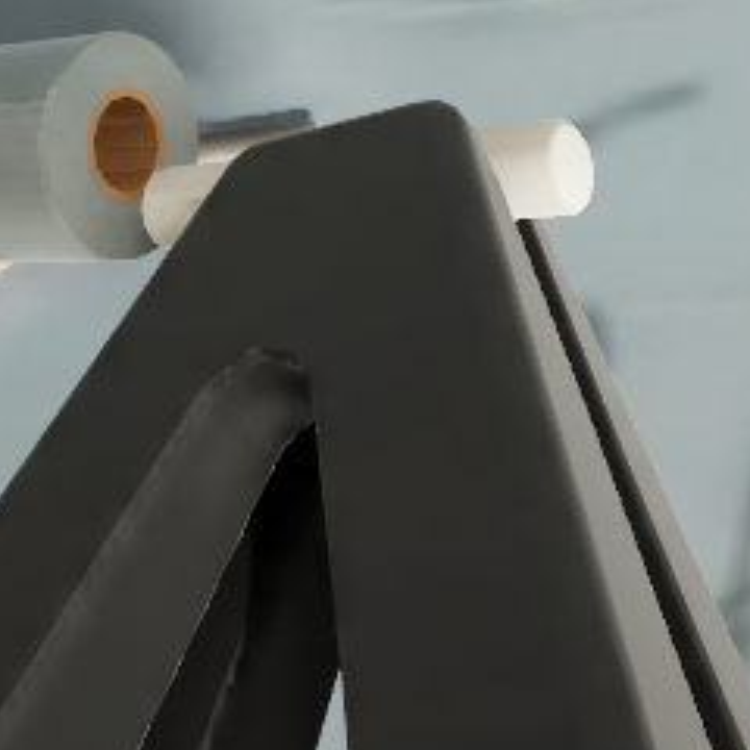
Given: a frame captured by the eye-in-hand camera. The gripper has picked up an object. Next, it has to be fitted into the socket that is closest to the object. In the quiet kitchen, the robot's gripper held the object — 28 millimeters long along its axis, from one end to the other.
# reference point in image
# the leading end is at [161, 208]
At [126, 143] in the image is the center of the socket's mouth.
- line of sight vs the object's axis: 49 degrees
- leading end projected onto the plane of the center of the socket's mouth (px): [128, 209]
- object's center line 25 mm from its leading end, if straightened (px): [515, 202]
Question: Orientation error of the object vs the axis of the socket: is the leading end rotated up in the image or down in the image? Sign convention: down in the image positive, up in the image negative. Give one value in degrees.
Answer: 3
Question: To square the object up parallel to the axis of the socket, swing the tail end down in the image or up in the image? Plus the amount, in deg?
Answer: down, 3 degrees
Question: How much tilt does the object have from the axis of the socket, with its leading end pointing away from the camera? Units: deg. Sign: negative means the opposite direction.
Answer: -3
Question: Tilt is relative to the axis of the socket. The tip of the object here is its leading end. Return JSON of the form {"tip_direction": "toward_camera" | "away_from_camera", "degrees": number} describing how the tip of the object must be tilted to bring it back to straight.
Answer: {"tip_direction": "away_from_camera", "degrees": 3}
